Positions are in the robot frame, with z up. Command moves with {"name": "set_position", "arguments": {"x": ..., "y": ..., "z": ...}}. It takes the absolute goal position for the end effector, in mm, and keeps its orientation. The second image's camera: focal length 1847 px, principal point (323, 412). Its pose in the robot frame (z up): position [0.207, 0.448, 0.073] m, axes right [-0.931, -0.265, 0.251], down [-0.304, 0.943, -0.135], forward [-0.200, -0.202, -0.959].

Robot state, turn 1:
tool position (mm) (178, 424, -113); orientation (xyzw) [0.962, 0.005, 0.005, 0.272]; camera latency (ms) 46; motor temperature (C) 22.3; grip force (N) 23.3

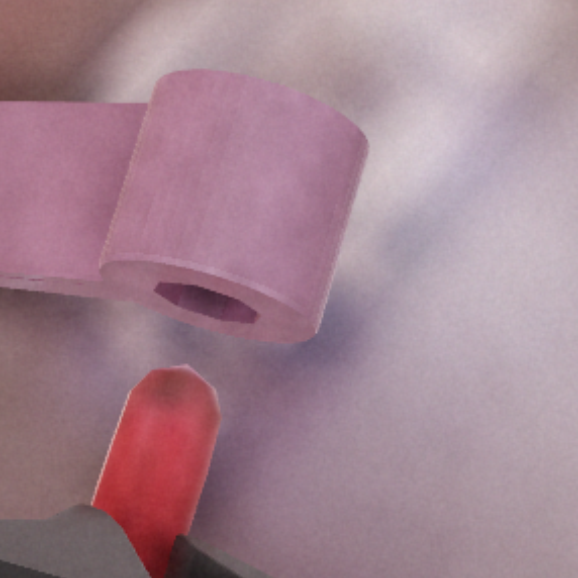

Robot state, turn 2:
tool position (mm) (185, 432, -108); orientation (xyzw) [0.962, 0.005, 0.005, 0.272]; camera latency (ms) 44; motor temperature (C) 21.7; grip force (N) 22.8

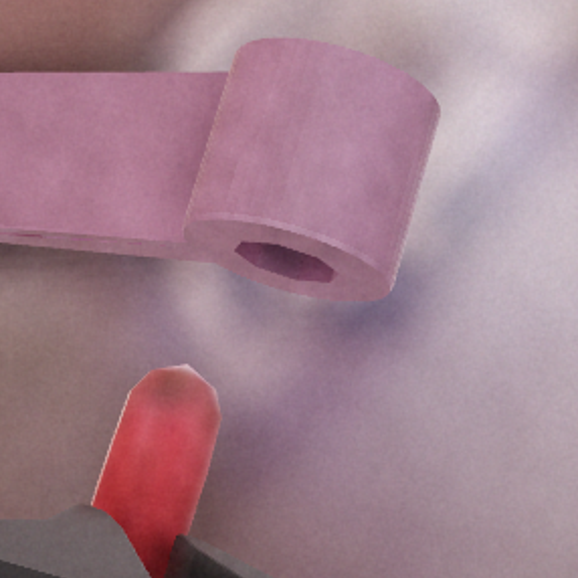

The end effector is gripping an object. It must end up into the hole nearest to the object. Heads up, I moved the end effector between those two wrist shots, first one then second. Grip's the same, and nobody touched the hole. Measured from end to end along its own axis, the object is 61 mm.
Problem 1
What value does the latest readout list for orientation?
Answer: [0.962, 0.005, 0.005, 0.272]
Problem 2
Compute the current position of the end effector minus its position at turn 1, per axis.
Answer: (7, 8, 5)
